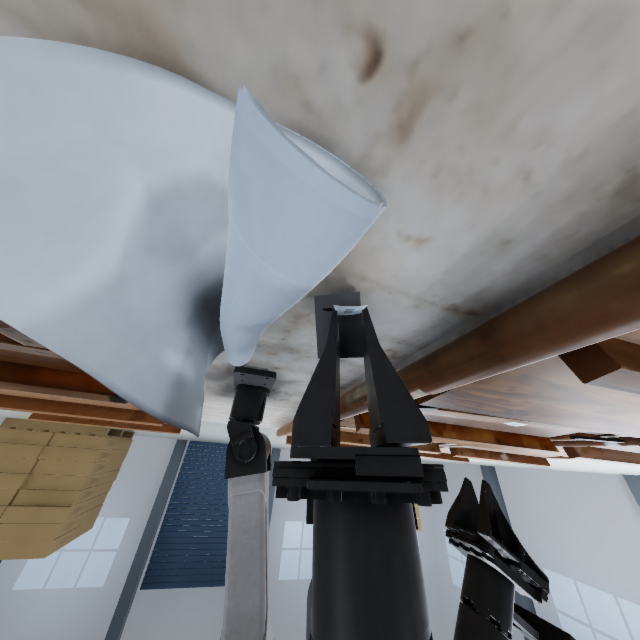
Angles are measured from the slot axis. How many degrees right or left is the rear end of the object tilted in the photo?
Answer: 8° right.
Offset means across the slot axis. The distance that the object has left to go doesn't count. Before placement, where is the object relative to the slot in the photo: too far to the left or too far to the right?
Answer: It's too far to the right.
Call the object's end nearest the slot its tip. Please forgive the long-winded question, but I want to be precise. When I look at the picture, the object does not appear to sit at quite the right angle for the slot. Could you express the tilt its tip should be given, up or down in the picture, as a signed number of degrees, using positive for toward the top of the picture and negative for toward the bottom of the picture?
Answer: +5°
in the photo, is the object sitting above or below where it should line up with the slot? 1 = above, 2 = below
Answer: 2
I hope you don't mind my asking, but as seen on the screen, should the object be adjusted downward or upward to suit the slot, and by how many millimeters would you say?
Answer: Upward, 3.9 mm
